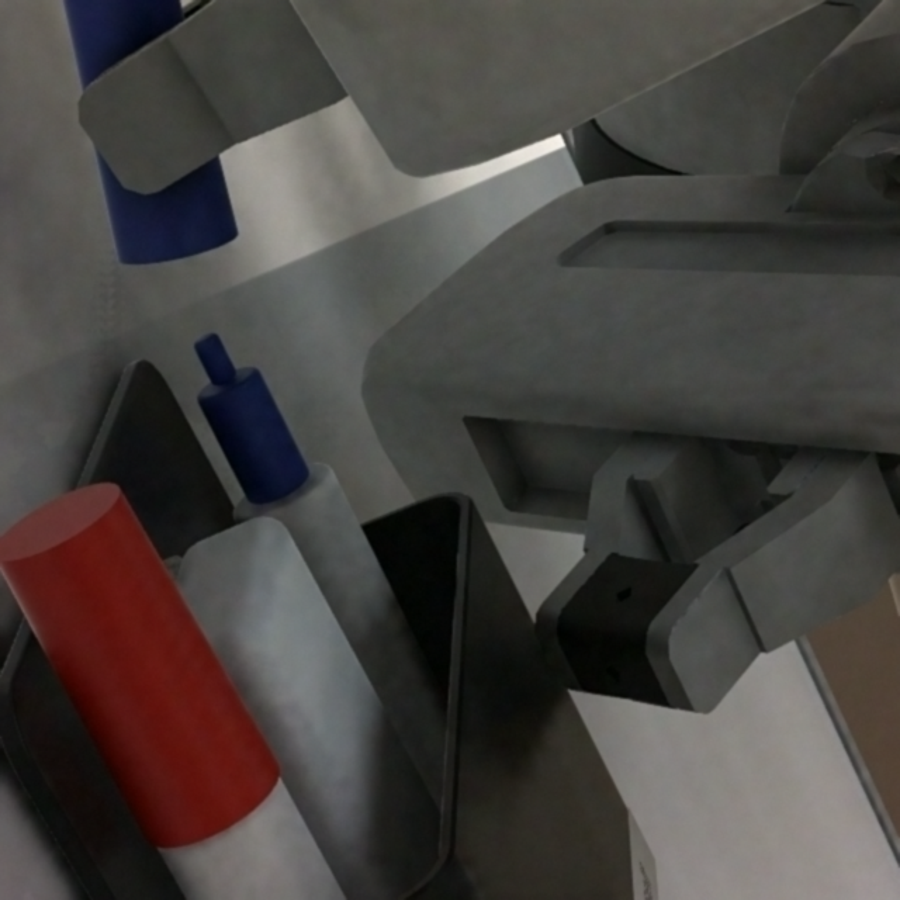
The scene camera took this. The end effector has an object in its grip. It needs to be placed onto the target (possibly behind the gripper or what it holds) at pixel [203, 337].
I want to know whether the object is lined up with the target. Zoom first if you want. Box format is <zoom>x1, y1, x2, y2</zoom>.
<zoom>60, 160, 290, 390</zoom>
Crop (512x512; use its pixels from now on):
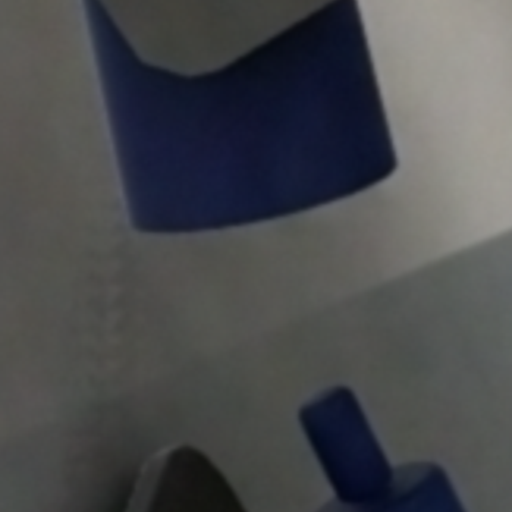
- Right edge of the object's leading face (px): (397, 160)
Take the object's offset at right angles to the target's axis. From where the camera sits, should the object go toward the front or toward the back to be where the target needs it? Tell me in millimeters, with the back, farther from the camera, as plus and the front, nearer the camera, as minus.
+3.1 mm
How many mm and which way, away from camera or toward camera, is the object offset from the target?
3.1 mm toward the camera.
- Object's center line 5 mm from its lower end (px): (246, 122)
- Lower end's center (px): (262, 192)
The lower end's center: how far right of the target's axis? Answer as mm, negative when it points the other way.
3.1
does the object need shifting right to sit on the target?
no
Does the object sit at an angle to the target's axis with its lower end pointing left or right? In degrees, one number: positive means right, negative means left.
-14
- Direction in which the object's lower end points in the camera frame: [0.19, 0.94, 0.29]
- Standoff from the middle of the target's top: 15.4 mm
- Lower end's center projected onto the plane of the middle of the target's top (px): (364, 385)
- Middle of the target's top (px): (320, 395)
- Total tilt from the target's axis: 14 degrees
